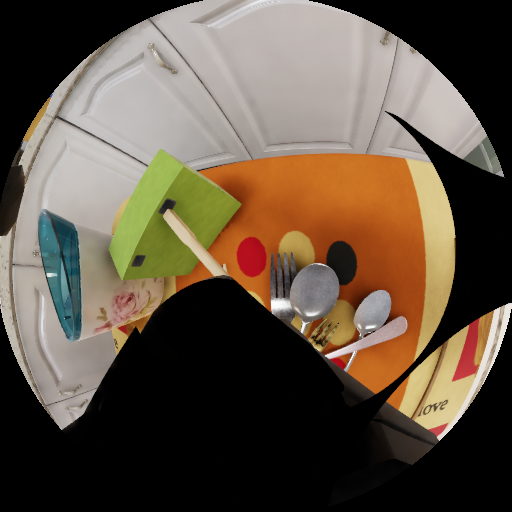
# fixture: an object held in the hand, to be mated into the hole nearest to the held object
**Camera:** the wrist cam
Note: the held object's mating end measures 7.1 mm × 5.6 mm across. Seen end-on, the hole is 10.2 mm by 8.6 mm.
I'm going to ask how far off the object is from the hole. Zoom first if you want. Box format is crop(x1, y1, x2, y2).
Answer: crop(140, 160, 240, 260)
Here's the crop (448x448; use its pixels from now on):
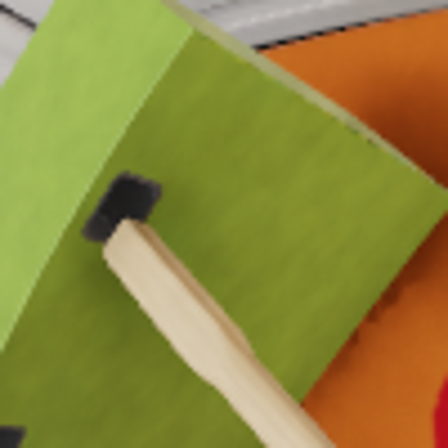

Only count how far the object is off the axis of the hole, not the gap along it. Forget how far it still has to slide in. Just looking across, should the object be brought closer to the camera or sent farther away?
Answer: closer

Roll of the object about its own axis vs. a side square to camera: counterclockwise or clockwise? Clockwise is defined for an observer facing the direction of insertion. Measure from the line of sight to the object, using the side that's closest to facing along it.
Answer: Counterclockwise

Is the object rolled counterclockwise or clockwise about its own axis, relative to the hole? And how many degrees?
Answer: Hard to tell from this view: somewhere between 11° clockwise and 21° counterclockwise. A closer look or another angle would help.

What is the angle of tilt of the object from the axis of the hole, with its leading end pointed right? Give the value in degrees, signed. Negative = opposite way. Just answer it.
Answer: 0

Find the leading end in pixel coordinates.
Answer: (123, 237)

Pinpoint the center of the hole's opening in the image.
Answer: (123, 211)

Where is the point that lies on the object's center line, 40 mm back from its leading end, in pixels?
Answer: (277, 419)

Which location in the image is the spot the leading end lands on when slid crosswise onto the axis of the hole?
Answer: (130, 219)

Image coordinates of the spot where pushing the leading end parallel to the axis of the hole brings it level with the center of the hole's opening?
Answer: (116, 228)
